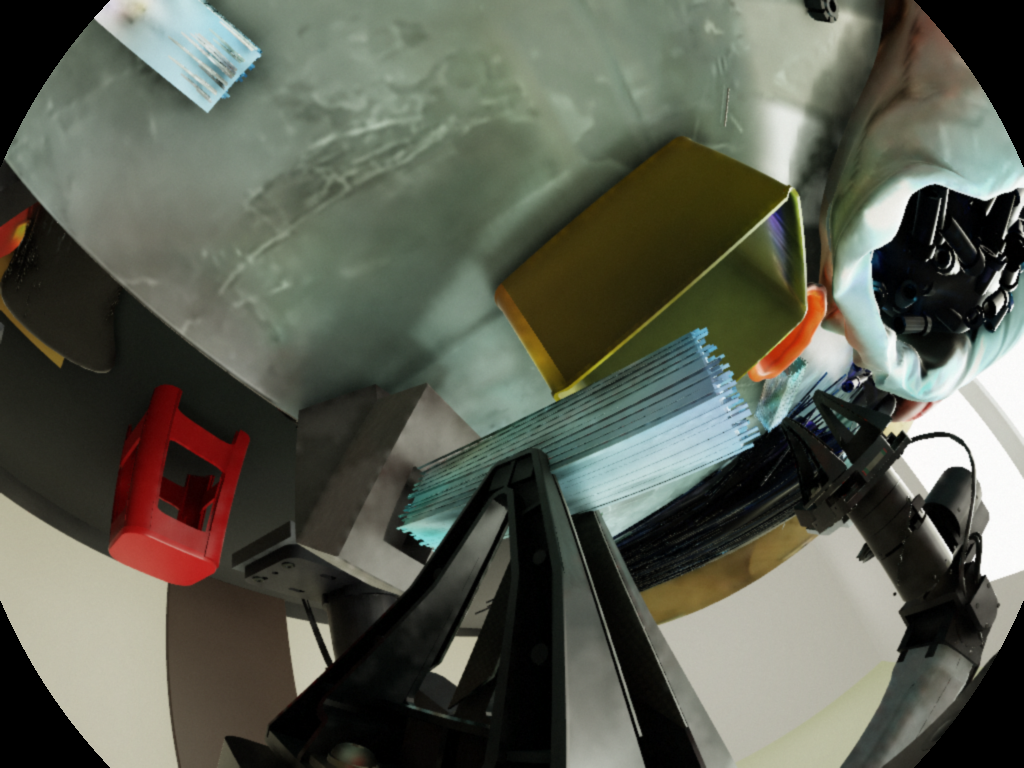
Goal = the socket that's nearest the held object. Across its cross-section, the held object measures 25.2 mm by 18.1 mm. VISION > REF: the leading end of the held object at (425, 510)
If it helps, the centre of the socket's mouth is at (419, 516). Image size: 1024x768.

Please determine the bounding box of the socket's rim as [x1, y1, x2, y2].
[379, 465, 453, 565]

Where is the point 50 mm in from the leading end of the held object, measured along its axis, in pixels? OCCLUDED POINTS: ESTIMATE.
(548, 462)

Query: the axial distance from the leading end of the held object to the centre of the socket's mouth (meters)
0.004 m

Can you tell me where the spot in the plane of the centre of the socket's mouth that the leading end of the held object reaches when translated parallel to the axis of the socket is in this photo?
(417, 510)

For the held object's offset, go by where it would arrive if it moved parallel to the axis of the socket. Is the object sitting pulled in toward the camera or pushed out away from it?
Pulled in toward the camera, 1 mm.

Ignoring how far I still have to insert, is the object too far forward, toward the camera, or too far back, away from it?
It's too far forward.

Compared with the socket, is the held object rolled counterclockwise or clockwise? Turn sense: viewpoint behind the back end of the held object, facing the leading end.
clockwise

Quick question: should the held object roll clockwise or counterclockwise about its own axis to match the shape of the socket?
counterclockwise

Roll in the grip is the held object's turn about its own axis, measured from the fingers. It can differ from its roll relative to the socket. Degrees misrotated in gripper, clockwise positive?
+6°

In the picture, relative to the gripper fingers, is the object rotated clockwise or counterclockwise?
It's rotated clockwise.

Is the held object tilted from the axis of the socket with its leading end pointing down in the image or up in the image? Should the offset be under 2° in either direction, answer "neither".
down

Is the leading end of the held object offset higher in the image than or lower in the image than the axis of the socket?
higher

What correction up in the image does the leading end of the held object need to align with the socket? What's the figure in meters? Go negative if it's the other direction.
-0.002
